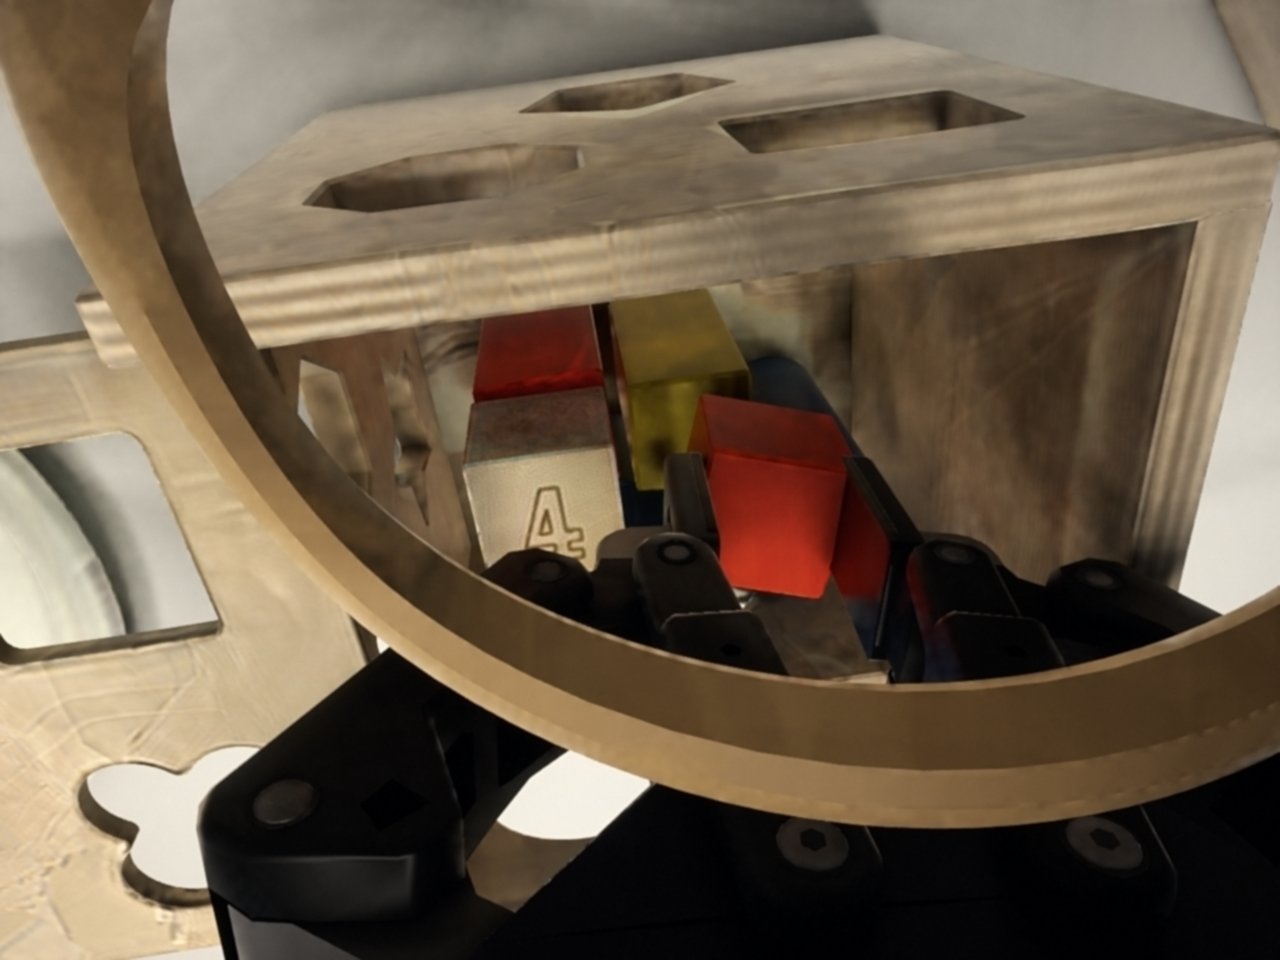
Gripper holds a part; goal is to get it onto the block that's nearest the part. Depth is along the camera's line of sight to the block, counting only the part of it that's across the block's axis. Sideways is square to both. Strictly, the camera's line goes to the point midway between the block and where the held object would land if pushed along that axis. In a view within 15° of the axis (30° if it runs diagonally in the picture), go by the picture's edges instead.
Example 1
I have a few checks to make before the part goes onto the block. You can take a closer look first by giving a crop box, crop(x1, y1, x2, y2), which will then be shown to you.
crop(530, 200, 890, 560)
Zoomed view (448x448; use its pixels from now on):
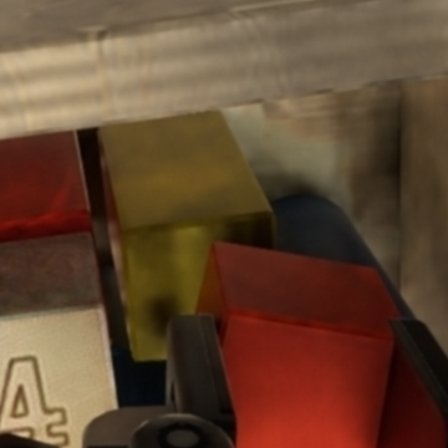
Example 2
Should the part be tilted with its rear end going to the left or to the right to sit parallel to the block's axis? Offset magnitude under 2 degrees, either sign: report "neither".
right
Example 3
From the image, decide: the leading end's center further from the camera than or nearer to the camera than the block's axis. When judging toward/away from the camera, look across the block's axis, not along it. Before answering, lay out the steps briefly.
Leading end at (274, 328), block at (203, 291)
Gap along the axis ≈ 14.5 mm
Pushed straight on, it lands at (258, 289)
Its miss has a component of 17.5 px further from the camera
Scale that way ≈ 4.77 px/mm
Offset = 17.5 / 4.77 = 3.7 mm
Answer: further
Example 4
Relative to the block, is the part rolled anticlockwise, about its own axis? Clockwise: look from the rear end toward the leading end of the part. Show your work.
Across its leading end, its midline runs from (193, 314) to (354, 341)
Matched to the block, that would run from (191, 335) to (357, 320)
So it's rolled about 16° clockwise
Answer: no
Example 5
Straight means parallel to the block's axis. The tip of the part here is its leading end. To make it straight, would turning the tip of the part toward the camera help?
Yes
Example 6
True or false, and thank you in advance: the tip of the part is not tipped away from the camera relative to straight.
False
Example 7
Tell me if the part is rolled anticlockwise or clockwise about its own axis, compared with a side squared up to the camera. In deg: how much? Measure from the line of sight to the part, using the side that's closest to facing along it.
clockwise, 28 degrees
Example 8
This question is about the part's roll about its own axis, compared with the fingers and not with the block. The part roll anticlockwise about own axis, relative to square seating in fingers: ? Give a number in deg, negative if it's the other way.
-9
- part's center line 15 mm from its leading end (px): (286, 370)
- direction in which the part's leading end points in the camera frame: [-0.02, -0.46, 0.89]
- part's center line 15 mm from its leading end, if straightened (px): (293, 373)
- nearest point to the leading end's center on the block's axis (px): (216, 330)
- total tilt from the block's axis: 6 degrees
